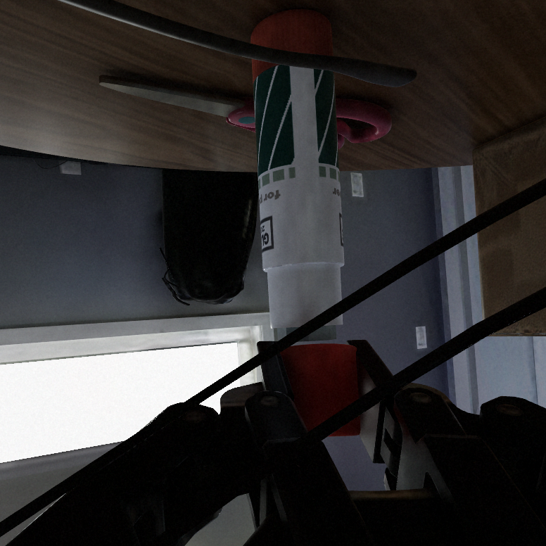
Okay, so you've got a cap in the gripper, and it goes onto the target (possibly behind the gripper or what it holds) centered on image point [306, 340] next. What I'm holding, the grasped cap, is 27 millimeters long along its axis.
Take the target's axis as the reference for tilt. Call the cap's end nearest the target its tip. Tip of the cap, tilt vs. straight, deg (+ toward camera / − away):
-11°

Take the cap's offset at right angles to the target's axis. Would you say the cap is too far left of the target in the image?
No

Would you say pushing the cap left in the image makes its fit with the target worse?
No
